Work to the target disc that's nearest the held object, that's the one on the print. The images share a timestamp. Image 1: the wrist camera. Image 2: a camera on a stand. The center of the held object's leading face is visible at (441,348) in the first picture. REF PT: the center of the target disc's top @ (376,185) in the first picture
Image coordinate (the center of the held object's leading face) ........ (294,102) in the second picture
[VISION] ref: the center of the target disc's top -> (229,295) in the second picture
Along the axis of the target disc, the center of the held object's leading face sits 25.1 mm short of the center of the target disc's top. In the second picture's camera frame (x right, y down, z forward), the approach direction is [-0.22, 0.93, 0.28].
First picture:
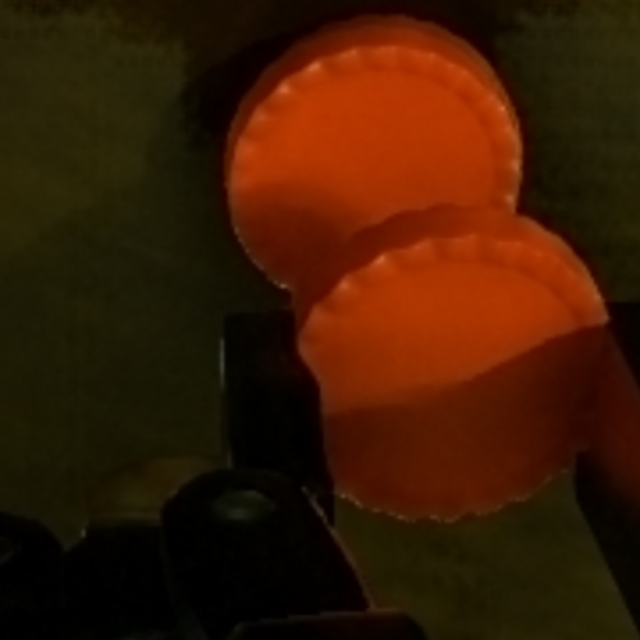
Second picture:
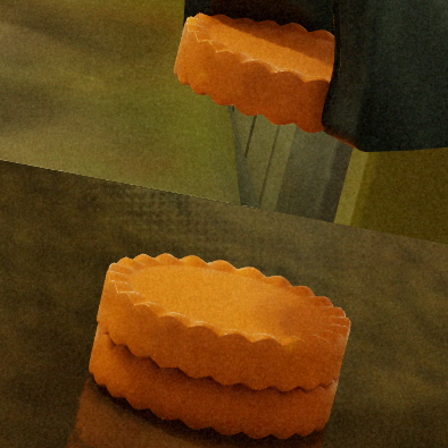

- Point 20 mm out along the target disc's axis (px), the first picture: (402,274)
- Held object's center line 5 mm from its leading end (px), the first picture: (449,376)
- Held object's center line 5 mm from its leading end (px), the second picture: (304,64)
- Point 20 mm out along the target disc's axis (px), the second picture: (264,146)
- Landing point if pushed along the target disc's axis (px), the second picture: (251,287)
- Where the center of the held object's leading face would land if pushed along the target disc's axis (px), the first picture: (405,229)

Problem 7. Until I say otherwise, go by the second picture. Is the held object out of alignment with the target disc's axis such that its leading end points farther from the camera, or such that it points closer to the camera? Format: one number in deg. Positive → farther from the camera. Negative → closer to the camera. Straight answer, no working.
0

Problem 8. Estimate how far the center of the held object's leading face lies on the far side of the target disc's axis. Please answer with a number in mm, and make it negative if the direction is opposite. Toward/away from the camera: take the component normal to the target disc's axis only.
5.9

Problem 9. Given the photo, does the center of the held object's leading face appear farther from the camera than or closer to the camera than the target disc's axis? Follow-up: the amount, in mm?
Farther, 5.9 mm

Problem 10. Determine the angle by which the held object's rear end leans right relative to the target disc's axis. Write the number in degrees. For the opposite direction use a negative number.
1

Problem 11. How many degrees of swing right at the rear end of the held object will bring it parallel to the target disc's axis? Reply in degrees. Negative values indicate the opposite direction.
-1

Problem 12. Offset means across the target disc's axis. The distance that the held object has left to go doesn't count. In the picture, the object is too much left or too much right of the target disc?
Too much right

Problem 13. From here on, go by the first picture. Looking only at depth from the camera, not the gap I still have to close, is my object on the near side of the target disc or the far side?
It's on the far side.

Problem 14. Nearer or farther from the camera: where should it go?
nearer
